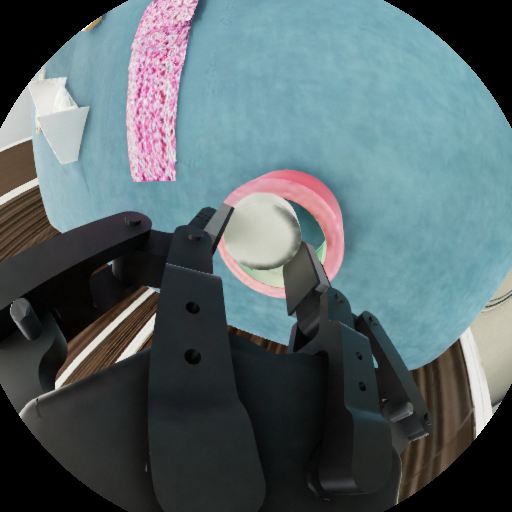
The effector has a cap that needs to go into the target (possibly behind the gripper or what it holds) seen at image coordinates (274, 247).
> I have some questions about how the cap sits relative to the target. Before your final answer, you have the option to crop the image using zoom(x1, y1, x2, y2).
zoom(110, 60, 390, 340)
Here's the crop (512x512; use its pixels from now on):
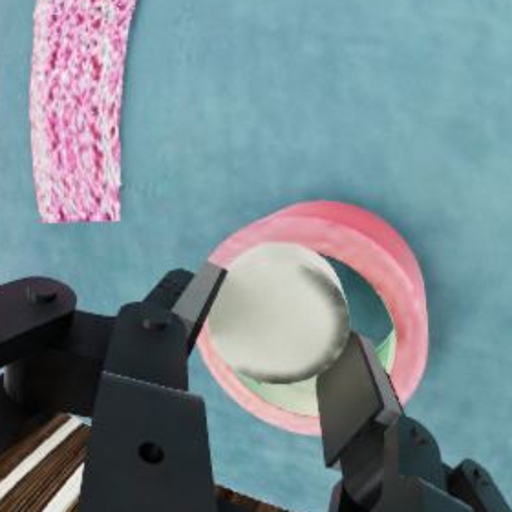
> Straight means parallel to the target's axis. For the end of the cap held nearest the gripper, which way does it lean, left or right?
right
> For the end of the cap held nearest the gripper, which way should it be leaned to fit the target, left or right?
left
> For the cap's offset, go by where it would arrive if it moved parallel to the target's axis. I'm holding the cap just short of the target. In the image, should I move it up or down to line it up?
down
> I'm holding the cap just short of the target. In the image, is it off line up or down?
up
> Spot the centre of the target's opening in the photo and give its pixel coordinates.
[300, 343]
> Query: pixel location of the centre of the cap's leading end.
[280, 301]
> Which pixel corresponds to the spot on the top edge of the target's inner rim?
[304, 250]
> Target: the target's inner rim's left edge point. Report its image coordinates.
[215, 327]
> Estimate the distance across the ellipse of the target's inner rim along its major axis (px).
189 px
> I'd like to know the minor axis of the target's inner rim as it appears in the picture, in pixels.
158 px
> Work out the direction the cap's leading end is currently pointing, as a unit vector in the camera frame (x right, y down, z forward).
[0.06, -0.56, 0.83]
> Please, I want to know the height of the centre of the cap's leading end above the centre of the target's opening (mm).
17.8 mm
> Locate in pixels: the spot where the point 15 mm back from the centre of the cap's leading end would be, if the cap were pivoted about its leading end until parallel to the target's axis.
[263, 321]
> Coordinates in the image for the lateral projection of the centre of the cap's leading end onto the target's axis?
[286, 366]
